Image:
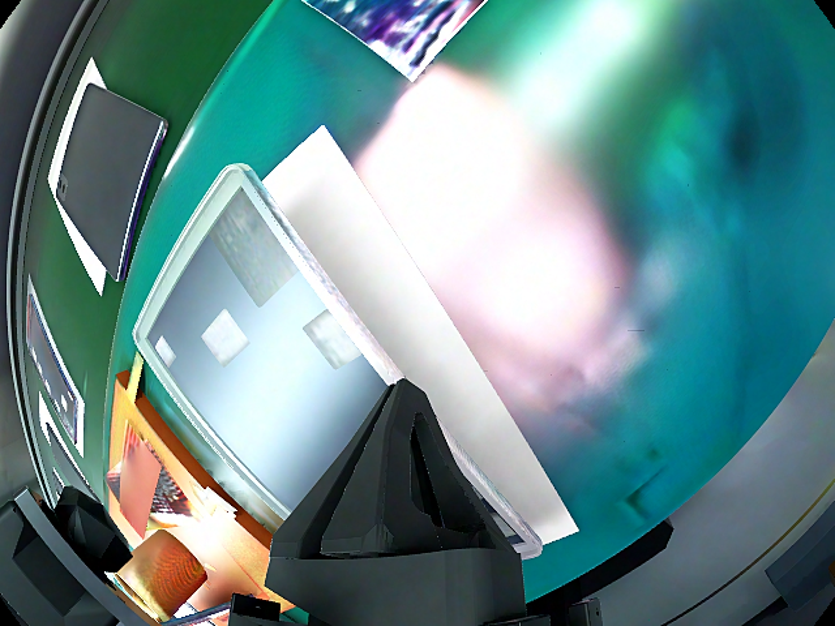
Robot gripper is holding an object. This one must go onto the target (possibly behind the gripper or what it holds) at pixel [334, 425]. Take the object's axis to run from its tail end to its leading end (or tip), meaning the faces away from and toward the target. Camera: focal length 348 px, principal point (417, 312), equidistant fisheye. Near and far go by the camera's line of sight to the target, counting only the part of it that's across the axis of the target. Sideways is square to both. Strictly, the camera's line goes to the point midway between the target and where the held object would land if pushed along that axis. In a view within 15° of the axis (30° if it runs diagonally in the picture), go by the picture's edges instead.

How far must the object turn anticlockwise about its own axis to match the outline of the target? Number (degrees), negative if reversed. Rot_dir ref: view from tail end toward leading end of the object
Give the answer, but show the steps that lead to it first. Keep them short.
Across its leading end, its midline runs from (172, 265) to (435, 562)
Matched to the target, that would run from (173, 264) to (433, 563)
So it's rolled about 1° anticlockwise
Final answer: -1

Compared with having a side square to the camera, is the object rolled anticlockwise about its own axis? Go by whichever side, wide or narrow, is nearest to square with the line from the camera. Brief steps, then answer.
Across its leading end, its midline runs from (172, 265) to (435, 562)
Square to the camera, that would run from (158, 310) to (480, 551)
So it's rolled about 19° clockwise
Final answer: No

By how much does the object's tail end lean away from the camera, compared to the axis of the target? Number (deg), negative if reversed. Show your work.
If it were straight, the object would be seen about 45° from end-on
It's seen about 56° from end-on
Its tail end leans 56 - 45 = 11° further from the camera, so its leading end points nearer to the camera
Final answer: 11

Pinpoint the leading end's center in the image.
(308, 445)

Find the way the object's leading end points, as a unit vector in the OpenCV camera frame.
[0.26, -0.38, 0.89]

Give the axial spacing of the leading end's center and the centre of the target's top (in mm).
28.1

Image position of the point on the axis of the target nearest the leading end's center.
(313, 448)

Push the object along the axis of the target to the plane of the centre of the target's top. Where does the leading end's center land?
(329, 423)
